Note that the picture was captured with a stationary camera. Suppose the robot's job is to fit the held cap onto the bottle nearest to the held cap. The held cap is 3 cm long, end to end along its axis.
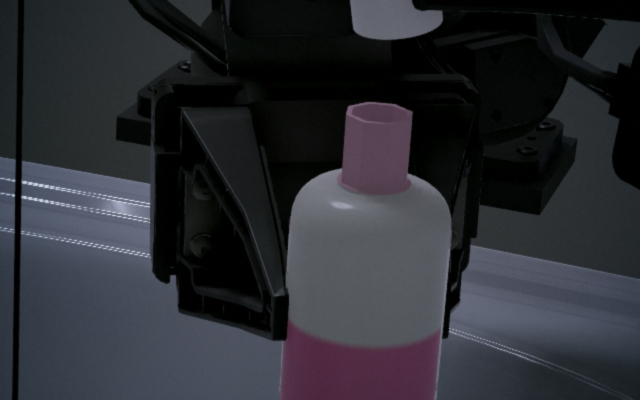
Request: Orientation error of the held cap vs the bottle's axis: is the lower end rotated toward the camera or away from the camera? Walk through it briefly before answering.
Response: If it were straight, the held cap would be seen about 74° from end-on
It's seen about 69° from end-on
Its upper end leans 74 - 69 = 5° toward the camera, so its lower end points away from the camera
=> away

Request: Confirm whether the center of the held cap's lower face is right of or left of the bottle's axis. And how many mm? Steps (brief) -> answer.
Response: Lower end at (397, 22), bottle at (380, 113)
Gap along the axis ≈ 24.3 mm
Pushed straight on, it lands at (390, 110)
Its miss has a component of 10.3 px right
Scale that way ≈ 3.76 px/mm
Offset = 10.3 / 3.76 = 2.7 mm
=> 2.7 mm right

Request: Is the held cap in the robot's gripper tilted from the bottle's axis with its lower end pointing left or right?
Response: right
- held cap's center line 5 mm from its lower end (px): (396, 5)
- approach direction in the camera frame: [-0.07, 0.93, 0.36]
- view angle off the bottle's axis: 71°
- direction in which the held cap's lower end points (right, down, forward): [0.11, 0.90, 0.42]
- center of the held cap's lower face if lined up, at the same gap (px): (387, 25)
